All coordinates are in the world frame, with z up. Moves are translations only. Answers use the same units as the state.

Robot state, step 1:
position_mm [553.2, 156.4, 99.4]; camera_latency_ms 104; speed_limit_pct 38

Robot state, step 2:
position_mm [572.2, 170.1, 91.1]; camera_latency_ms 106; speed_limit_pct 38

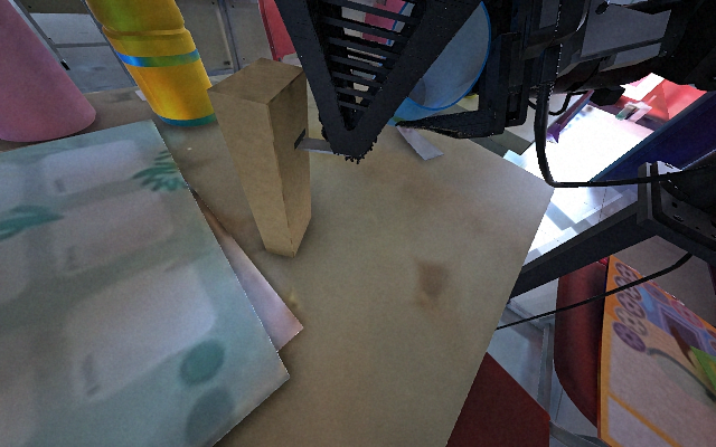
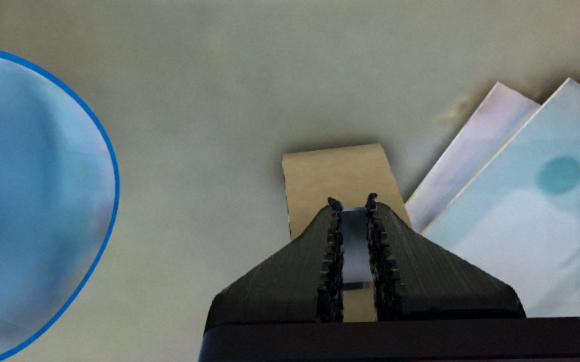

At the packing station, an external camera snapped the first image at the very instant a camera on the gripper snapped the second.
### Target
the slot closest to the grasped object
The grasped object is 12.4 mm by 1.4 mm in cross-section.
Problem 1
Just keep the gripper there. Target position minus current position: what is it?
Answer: [0.0, 0.0, 0.0]
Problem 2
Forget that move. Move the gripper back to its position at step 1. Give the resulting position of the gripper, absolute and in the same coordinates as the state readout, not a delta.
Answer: [553.2, 156.4, 99.4]
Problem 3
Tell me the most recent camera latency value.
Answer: 106 ms
